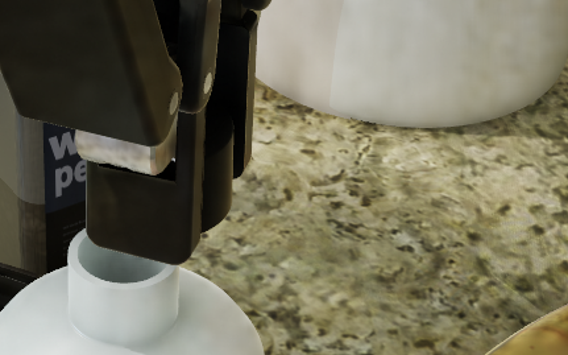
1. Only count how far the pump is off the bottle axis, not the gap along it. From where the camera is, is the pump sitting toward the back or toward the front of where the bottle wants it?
front
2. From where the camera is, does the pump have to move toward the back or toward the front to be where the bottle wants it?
back
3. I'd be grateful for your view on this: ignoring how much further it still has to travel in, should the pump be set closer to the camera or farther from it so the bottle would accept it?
farther
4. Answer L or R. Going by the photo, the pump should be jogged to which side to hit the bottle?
L
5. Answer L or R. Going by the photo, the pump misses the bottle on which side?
R
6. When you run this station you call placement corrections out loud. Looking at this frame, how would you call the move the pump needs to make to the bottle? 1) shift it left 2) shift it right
1
